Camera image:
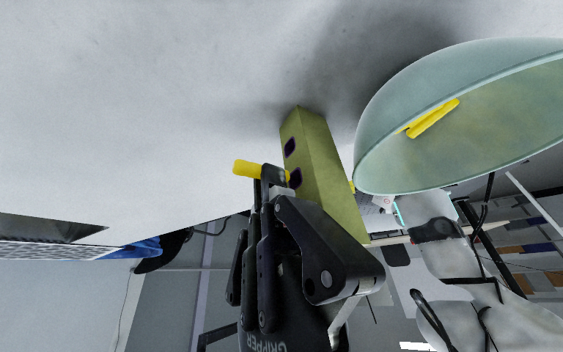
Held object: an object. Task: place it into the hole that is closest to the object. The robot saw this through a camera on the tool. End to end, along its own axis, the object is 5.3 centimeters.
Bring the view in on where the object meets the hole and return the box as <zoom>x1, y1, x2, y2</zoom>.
<zoom>220, 130, 320, 230</zoom>
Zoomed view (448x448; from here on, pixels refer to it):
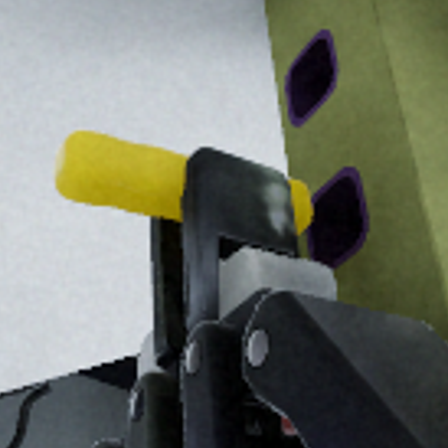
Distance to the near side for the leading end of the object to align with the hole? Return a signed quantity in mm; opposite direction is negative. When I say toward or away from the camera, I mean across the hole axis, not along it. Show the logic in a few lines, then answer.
Leading end at (301, 213), hole at (334, 221)
Gap along the axis ≈ 6.9 mm
Pushed straight in, it lands at (327, 220)
Its miss has a component of 7.2 px to the far side
Scale that way ≈ 2.58 px/mm
Offset = 7.2 / 2.58 = 2.8 mm
Final answer: 2.8
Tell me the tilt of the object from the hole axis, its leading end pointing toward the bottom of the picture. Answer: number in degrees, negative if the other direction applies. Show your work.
Leading end at (301, 213)
50 mm back along its center line: (74, 164)
If it were straight, that would be at (75, 158)
The difference has a component of 5.6 px toward the bottom of the picture
At about 5.49 px/mm, that's 5.6 / 5.49 = 1.0 mm
Its tail end leans asin(1.0 / 50) = 1° that way, so its leading end points toward the top of the picture
Final answer: -1
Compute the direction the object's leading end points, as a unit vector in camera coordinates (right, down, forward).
[0.85, 0.19, 0.50]
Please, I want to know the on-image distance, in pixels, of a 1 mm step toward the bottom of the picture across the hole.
4.6
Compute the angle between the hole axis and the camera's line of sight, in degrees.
56
